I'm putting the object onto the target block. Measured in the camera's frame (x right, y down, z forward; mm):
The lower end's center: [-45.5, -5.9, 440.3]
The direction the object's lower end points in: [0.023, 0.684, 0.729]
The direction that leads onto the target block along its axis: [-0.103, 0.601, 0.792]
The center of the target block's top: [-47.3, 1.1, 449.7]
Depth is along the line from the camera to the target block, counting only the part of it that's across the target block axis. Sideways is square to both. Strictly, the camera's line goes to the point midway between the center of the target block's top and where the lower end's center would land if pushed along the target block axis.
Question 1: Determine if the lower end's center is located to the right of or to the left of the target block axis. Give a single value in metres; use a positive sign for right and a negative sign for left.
0.0006

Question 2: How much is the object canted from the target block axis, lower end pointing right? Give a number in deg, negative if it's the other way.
7

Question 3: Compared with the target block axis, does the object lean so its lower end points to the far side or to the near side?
Near side
